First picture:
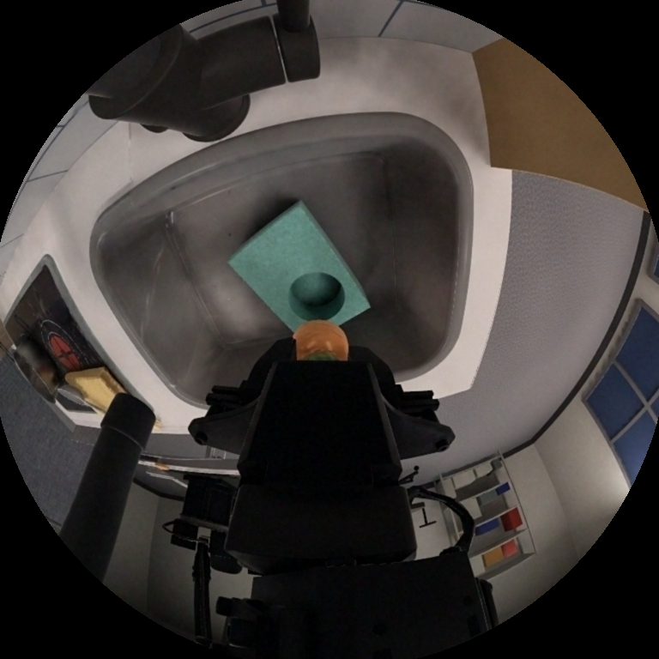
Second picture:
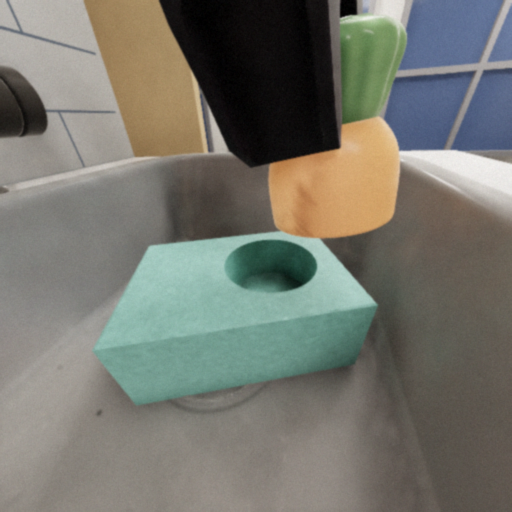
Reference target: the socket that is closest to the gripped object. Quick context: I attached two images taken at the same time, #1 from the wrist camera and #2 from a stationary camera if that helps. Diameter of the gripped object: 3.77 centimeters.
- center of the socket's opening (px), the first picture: (316, 298)
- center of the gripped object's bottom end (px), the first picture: (319, 344)
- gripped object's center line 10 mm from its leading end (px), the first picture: (319, 352)
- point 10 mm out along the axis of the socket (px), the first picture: (316, 305)
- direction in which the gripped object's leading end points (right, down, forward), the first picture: [-0.07, -0.46, 0.89]
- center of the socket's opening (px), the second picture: (269, 261)
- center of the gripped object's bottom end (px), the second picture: (328, 214)
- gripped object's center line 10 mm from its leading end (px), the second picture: (327, 185)
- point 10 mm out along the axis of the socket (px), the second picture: (269, 241)
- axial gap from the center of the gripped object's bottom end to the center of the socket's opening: 24.7 mm
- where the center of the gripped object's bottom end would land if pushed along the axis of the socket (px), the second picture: (319, 271)
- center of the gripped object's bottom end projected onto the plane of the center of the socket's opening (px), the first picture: (317, 323)

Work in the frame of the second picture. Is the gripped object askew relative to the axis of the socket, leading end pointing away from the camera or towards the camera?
towards

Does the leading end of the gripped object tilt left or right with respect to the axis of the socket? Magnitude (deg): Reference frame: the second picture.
9.0° right

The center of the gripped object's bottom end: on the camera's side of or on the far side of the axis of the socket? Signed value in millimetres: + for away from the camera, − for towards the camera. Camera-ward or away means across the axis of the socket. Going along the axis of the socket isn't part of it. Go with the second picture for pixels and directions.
-4.7
